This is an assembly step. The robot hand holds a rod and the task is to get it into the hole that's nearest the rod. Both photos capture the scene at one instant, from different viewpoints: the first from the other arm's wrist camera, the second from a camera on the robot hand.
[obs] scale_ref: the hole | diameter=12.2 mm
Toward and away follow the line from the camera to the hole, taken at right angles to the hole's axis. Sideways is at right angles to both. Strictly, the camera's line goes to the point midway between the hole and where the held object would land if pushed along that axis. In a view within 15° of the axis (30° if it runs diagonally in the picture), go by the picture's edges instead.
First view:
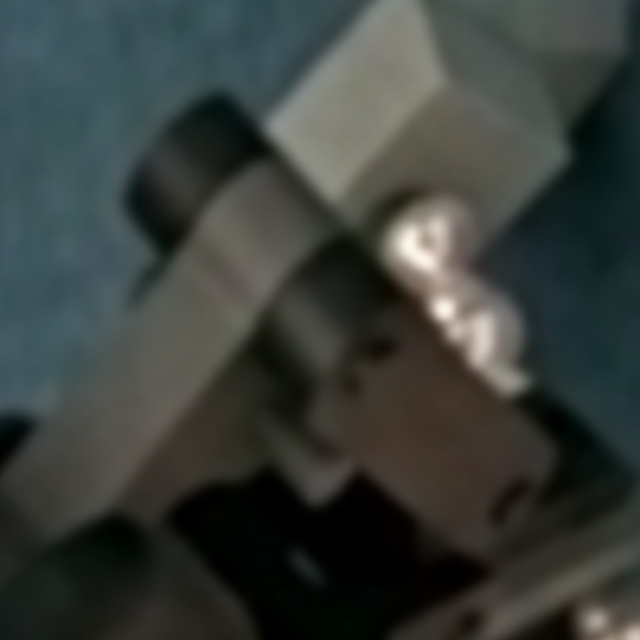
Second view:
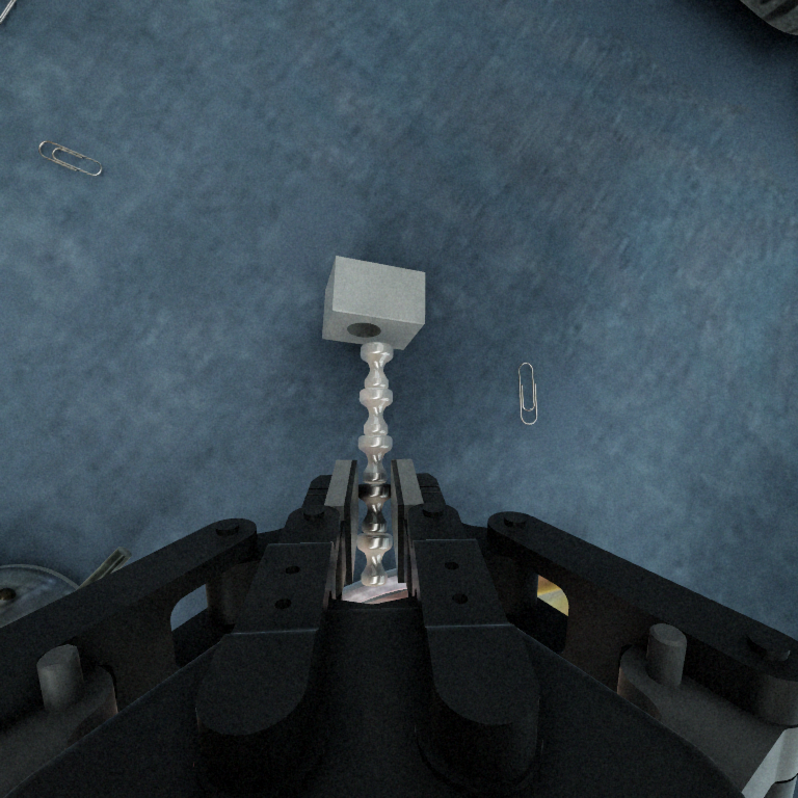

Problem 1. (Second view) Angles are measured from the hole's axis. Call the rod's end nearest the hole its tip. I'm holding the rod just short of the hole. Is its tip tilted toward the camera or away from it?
Toward the camera.
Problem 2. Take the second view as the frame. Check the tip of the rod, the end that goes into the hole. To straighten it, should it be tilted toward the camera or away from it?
Away from it
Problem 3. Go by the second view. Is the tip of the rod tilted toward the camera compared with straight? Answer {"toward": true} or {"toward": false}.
{"toward": true}
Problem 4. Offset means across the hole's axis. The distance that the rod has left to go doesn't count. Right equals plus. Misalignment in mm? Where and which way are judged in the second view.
4.8 mm
